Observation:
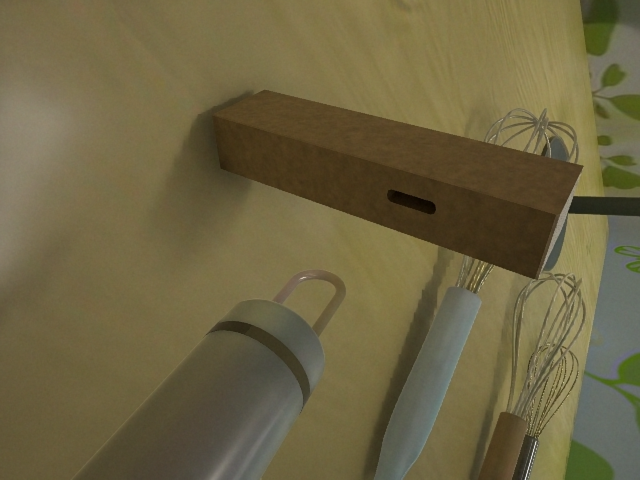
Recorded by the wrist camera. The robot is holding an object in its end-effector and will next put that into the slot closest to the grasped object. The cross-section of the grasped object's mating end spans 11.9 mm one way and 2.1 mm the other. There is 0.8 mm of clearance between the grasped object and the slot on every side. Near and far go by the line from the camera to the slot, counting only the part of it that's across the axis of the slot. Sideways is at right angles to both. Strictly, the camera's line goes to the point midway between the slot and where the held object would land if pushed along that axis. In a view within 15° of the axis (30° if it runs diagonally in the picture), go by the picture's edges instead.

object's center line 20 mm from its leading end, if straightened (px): (266, 336)
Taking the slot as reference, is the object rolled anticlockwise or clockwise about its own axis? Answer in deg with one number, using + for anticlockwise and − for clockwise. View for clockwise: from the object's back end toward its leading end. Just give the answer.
0
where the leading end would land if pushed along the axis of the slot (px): (406, 194)
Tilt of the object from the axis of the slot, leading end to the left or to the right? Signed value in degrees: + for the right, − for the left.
-5
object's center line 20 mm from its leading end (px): (279, 337)
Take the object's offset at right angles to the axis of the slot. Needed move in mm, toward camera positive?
-0.8 mm
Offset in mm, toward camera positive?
0.8 mm
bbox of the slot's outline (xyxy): [386, 189, 436, 214]
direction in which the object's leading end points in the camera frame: [0.43, -0.50, 0.75]
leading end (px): (328, 272)
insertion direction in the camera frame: [0.56, -0.51, 0.66]
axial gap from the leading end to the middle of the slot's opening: 35.8 mm
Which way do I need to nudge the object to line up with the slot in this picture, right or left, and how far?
Right, 2.1 mm
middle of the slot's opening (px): (410, 201)
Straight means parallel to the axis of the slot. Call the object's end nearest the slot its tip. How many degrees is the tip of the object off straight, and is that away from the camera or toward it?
7°, away from the camera
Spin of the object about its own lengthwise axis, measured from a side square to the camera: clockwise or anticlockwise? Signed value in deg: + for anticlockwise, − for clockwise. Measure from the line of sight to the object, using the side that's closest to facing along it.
27
